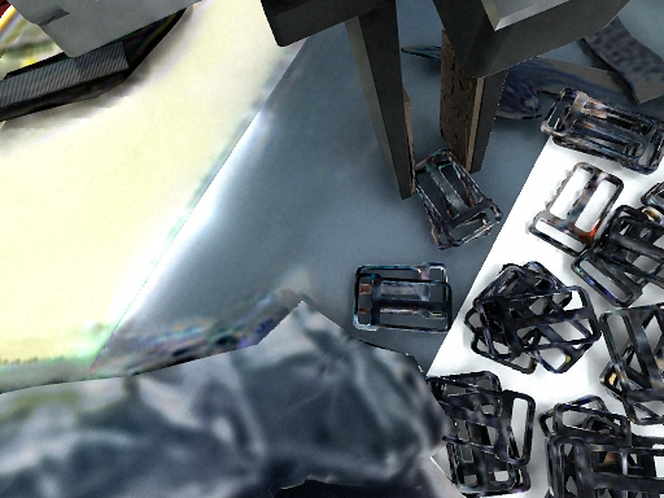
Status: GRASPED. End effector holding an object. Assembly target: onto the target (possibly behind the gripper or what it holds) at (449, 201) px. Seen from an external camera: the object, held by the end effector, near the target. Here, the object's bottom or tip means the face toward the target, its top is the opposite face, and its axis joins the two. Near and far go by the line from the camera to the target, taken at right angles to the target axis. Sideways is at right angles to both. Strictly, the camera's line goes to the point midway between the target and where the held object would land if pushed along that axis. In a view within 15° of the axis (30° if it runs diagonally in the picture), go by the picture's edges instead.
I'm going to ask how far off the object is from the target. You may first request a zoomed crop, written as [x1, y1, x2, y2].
[370, 110, 530, 270]
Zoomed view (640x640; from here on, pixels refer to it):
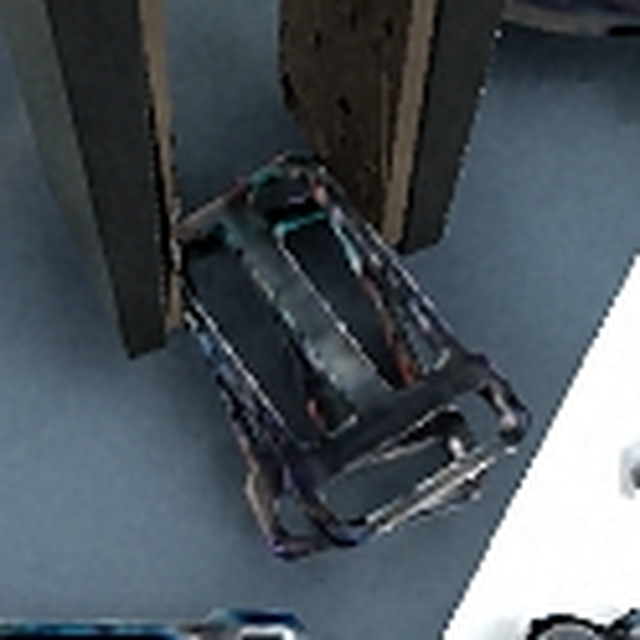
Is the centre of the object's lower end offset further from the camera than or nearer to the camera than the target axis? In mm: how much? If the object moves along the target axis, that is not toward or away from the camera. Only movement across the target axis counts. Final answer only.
0.4 mm nearer
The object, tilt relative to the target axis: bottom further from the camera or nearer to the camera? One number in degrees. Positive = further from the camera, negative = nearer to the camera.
4
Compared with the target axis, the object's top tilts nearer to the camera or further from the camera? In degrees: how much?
4° nearer
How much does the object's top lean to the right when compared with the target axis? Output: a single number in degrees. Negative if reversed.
3
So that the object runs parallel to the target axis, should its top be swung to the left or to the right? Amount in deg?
3° left
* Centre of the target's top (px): (316, 364)
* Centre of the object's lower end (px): (322, 346)
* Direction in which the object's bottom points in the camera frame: [0.16, 0.17, 0.97]
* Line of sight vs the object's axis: 20°
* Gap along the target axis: 5.5 mm
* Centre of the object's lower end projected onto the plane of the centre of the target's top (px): (314, 368)
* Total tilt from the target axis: 5°
